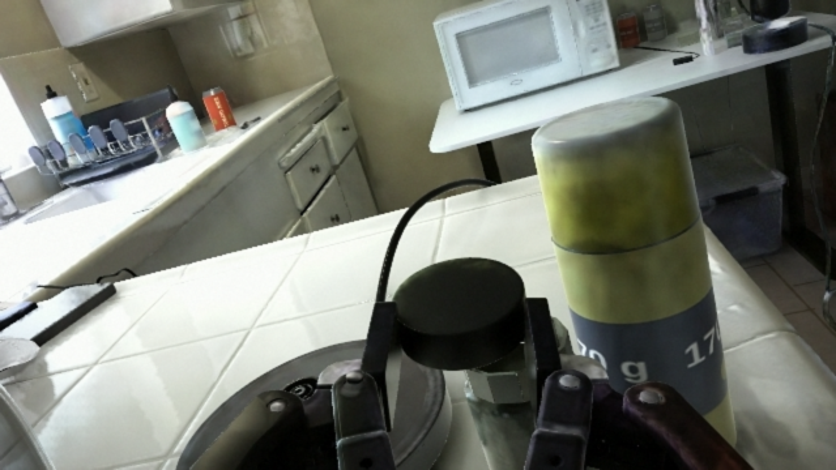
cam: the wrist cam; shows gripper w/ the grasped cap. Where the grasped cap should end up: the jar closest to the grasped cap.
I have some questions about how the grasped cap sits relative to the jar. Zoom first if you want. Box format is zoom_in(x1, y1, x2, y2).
zoom_in(340, 150, 660, 470)
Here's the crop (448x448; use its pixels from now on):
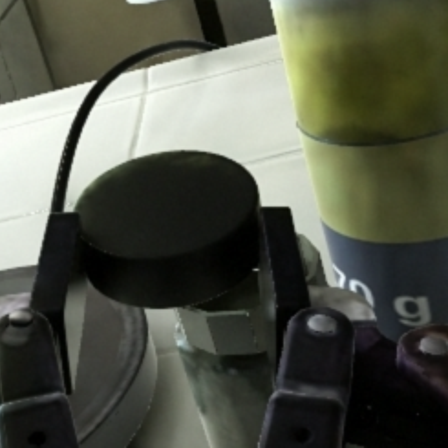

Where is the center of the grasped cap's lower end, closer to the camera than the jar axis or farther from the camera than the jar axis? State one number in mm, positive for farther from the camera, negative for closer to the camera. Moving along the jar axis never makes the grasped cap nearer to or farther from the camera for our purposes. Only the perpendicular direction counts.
-4.0

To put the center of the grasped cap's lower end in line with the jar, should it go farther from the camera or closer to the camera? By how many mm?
4.0 mm farther

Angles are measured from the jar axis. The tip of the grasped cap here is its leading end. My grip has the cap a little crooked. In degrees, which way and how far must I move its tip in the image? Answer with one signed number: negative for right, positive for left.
-4.2°

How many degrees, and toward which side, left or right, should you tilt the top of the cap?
4.2 degrees, left

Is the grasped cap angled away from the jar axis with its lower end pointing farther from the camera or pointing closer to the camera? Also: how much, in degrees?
8.6 deg farther

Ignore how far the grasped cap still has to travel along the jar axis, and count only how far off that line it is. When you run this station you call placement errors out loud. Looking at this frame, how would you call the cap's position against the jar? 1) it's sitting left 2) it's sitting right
1

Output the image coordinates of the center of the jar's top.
[242, 269]

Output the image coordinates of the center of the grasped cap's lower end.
[173, 248]

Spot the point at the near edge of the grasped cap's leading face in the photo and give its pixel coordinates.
[187, 309]

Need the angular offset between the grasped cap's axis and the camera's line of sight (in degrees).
52.9

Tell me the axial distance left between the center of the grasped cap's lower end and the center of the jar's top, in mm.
13.0
